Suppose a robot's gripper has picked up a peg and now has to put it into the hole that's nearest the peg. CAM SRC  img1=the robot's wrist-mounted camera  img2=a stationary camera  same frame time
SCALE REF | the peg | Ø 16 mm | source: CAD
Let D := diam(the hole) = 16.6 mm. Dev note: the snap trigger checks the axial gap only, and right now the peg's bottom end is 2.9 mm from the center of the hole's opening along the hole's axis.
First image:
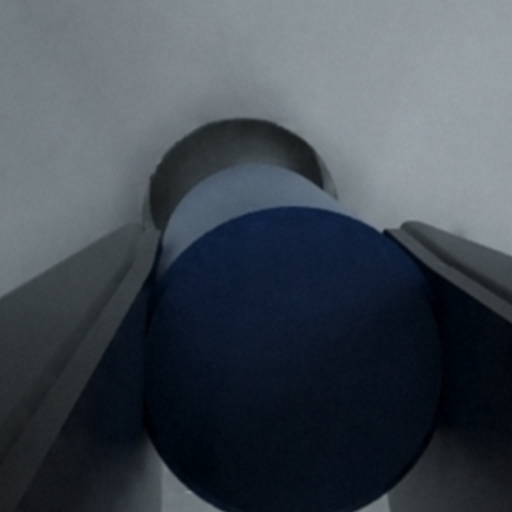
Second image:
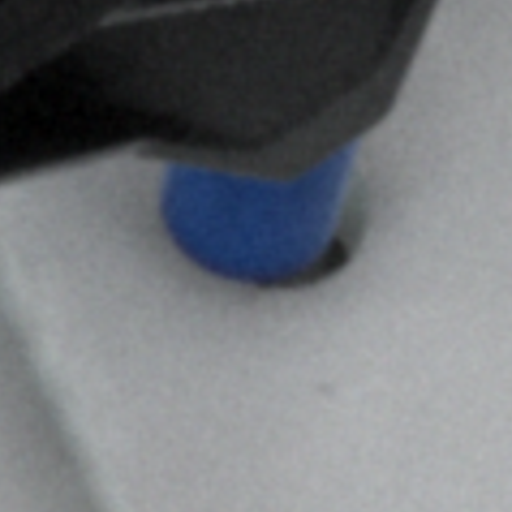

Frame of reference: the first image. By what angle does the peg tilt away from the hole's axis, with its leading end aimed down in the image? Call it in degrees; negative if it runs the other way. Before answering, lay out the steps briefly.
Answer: Leading end at (255, 258)
30 mm back along its center line: (273, 309)
If it were straight, that would be at (273, 338)
The difference has a component of 28.6 px up in the image
At about 15.6 px/mm, that's 28.6 / 15.6 = 1.8 mm
Its back end leans asin(1.8 / 30) = 3° that way, so its leading end points down in the image
Final answer: 3

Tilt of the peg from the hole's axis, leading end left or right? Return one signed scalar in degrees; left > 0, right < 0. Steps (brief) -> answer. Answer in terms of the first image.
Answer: Leading end at (255, 258)
30 mm back along its center line: (273, 309)
If it were straight, that would be at (273, 338)
The difference has a component of 0.2 px left
At about 15.69 px/mm, that's 0.2 / 15.69 = 0.0 mm
Its back end leans asin(0.0 / 30) = 0° that way
Final answer: 0

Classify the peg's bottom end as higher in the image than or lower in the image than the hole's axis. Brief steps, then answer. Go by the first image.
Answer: Leading end at (255, 258), hole at (241, 216)
Gap along the axis ≈ 2.9 mm
Pushed straight in, it lands at (254, 252)
Its miss has a component of 36.6 px down in the image
Scale that way ≈ 11.49 px/mm
Offset = 36.6 / 11.49 = 3.2 mm
Final answer: lower
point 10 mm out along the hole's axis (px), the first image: (244, 233)
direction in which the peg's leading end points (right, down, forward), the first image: [-0.07, 0.03, 1.00]
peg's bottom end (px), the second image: (248, 207)
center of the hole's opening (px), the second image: (275, 204)
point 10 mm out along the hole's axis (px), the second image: (284, 146)
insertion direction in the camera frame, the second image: [-0.05, 0.50, 0.86]
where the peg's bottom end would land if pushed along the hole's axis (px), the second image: (245, 224)
